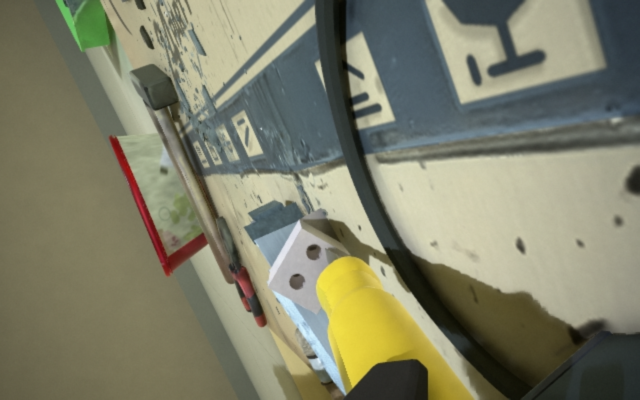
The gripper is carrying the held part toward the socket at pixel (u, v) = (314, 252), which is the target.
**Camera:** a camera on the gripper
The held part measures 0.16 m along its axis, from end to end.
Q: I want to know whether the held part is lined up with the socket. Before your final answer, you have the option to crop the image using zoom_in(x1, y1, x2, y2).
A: zoom_in(280, 200, 380, 300)
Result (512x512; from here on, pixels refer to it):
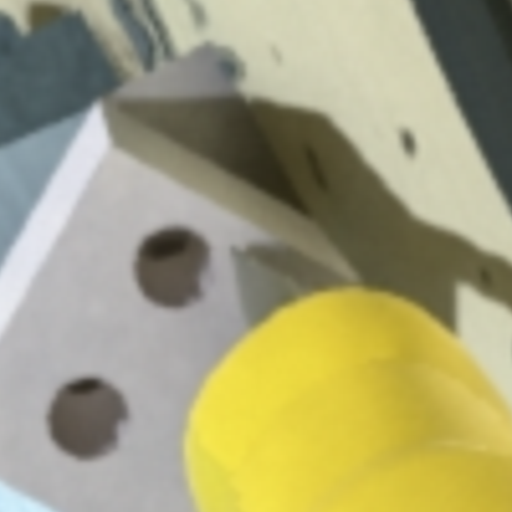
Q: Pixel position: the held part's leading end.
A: (251, 266)
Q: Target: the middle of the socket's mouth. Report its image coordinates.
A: (175, 268)
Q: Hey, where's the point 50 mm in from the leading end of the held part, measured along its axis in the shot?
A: (349, 452)
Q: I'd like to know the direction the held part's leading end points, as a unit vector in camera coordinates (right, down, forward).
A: [-0.14, -0.19, 0.97]
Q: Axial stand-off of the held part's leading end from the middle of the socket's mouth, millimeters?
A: Unclear when looking along the axis: probably 0 to 5 mm. A side view would settle it.
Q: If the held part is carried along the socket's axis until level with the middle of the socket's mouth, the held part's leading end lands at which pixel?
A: (250, 264)
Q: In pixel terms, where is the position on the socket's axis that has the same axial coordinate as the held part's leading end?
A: (176, 270)
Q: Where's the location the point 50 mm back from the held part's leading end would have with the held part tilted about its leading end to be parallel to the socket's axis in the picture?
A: (312, 374)
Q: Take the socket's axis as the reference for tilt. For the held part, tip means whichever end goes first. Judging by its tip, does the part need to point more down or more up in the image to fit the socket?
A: down
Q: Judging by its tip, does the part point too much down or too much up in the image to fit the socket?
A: up
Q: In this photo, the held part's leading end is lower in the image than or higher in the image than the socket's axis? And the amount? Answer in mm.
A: Higher, 0.3 mm
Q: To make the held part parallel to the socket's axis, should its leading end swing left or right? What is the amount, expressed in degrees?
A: Right, 4°
